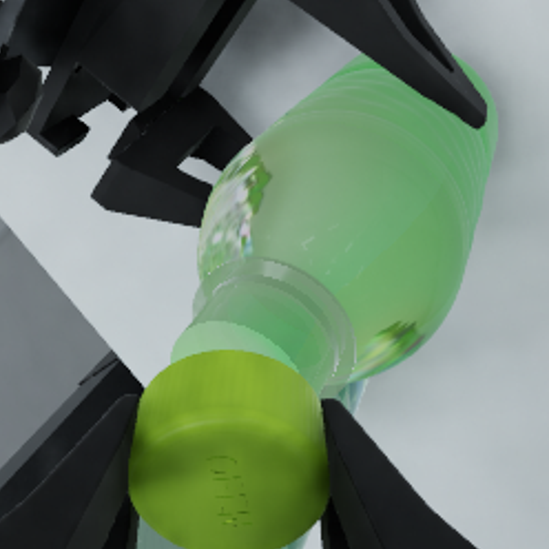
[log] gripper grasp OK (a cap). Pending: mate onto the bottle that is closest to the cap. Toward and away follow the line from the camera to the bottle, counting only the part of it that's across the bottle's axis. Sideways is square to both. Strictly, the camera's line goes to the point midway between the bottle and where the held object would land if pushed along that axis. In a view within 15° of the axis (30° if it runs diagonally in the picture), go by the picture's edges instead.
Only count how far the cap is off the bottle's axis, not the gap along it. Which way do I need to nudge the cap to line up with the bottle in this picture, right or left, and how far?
Left, 2 mm
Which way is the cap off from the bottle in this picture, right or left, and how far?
Right, 2 mm
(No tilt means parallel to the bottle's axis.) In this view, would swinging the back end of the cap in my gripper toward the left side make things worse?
No
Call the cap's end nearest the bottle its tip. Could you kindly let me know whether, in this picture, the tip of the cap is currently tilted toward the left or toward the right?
The tip is tilted toward the left.
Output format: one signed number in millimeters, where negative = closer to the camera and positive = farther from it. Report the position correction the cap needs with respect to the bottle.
-2
